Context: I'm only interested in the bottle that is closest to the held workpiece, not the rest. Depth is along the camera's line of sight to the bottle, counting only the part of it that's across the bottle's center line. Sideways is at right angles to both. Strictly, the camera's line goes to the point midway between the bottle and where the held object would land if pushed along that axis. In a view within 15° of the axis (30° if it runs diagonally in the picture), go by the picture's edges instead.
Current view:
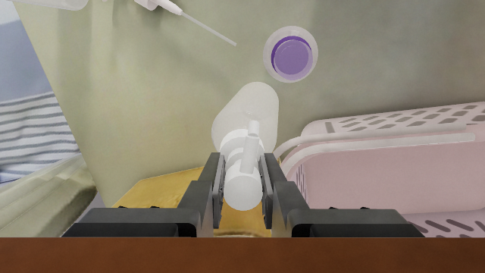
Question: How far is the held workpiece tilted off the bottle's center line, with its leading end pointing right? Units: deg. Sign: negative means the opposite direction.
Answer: -7
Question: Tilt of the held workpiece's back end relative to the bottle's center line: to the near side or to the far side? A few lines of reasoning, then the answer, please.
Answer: Leading end at (241, 149)
50 mm back along its center line: (244, 188)
If it were straight, that would be at (223, 196)
The difference has a component of 13.6 px to the near side
At about 2.17 px/mm, that's 13.6 / 2.17 = 6.3 mm
Its back end leans asin(6.3 / 50) = 7° that way, so its leading end points to the far side
So: near side
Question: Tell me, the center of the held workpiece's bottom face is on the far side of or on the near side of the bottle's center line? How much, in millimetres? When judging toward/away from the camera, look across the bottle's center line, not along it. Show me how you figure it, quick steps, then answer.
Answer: Leading end at (241, 149), bottle at (240, 142)
Gap along the axis ≈ 18.2 mm
Pushed straight on, it lands at (245, 138)
Its miss has a component of 5.0 px to the near side
Scale that way ≈ 1.45 px/mm
Offset = 5.0 / 1.45 = 3.4 mm
So: 3.4 mm to the near side
